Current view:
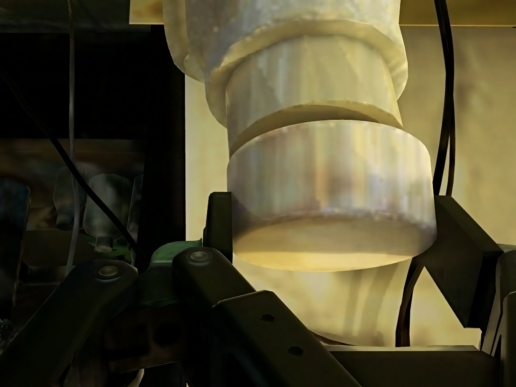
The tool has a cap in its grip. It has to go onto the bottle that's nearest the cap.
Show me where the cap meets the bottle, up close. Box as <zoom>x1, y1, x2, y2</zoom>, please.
<zoom>140, 10, 460, 330</zoom>
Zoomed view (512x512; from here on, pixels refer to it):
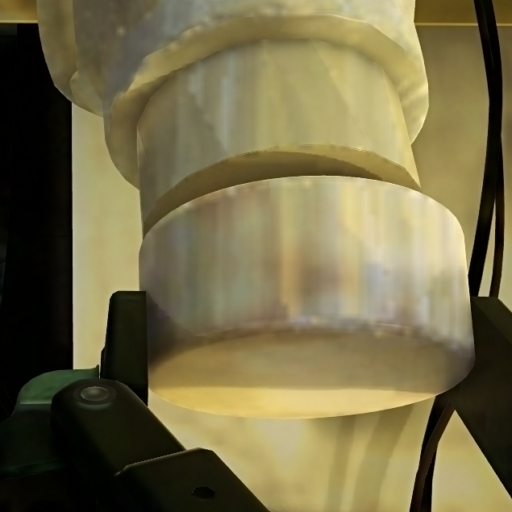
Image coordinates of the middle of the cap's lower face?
(297, 249)
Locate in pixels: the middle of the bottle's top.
(282, 230)
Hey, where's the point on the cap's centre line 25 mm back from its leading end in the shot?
(304, 373)
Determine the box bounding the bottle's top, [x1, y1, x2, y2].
[143, 144, 421, 295]
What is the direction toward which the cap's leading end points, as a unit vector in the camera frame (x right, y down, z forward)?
[0.00, -0.93, 0.37]
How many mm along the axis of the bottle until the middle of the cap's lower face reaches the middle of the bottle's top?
5 mm
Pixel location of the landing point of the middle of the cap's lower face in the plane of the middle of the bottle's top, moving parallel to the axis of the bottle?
(294, 228)
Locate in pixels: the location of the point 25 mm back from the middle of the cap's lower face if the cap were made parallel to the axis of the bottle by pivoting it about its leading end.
(316, 368)
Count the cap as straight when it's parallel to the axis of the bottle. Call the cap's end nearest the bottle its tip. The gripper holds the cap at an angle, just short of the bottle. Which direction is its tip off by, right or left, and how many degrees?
Right, 5 degrees
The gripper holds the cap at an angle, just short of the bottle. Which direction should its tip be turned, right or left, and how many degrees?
Left, 5 degrees
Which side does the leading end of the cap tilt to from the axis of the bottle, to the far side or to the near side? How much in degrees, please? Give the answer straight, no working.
Near side, 5°
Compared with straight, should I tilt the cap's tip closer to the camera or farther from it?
Farther from the camera.
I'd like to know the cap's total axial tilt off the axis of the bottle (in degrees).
8°
